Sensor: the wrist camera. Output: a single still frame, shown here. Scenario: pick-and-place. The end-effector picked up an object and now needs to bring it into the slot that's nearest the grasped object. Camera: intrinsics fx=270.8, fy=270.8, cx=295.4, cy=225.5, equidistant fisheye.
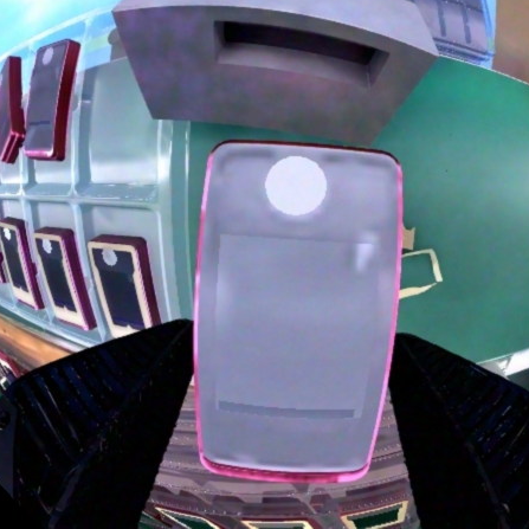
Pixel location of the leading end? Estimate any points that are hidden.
(306, 152)
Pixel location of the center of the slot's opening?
(299, 52)
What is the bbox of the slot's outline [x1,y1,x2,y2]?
[212, 20, 391, 88]
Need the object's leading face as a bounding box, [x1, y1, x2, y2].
[217, 137, 396, 169]
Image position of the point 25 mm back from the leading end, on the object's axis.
(300, 239)
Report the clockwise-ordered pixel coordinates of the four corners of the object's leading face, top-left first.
(217, 137), (396, 150), (378, 169), (230, 158)
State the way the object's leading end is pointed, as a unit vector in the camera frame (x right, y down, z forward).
[0.07, -0.99, 0.11]
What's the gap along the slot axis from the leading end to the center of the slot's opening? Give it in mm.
28.6 mm
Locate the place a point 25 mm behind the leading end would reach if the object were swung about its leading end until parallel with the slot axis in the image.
(300, 236)
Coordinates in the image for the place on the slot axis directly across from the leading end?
(291, 121)
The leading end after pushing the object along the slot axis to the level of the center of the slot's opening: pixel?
(310, 84)
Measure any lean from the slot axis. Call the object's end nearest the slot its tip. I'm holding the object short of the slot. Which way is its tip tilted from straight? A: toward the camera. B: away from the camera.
A
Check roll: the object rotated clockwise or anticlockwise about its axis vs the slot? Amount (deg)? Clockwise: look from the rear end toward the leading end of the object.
anticlockwise, 8.8°
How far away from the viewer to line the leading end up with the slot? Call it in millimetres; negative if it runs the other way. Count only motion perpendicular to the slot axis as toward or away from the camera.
-14.0
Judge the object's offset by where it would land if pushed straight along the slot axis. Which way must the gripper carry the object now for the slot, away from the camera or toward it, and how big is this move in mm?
Toward the camera, 14.0 mm.
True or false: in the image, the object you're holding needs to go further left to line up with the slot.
True
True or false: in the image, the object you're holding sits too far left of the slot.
False
